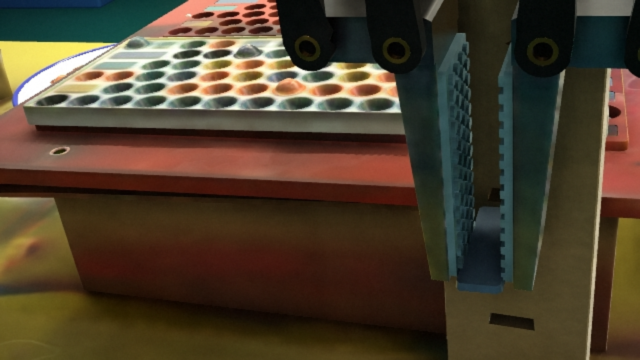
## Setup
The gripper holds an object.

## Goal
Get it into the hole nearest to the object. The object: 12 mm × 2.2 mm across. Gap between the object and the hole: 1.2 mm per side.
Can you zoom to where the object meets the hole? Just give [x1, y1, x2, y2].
[390, 120, 570, 300]
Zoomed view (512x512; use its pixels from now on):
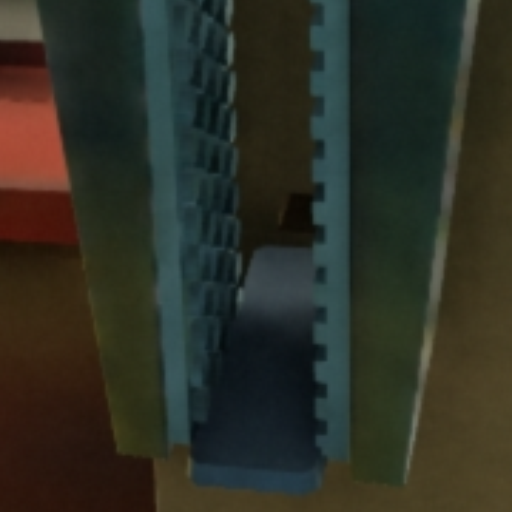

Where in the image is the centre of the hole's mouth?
[349, 217]

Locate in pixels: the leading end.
[313, 254]

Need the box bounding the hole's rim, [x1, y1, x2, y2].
[279, 192, 421, 244]

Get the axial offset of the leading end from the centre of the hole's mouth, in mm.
5

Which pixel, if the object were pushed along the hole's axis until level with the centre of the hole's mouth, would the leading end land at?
[321, 230]

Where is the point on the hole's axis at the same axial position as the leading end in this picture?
[341, 241]

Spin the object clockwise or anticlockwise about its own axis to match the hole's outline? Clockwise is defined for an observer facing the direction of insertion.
clockwise

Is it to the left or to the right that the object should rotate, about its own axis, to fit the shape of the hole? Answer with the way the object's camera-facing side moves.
right

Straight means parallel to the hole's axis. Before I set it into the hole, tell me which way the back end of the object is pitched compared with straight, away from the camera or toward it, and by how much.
Away from the camera by 5°

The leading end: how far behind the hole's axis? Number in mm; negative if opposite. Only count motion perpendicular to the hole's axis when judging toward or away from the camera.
3

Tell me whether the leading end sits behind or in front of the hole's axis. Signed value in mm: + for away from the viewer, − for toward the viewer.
3

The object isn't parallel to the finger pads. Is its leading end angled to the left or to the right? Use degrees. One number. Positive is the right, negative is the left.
0

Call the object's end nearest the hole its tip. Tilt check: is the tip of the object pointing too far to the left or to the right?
left

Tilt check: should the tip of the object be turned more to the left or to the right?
right
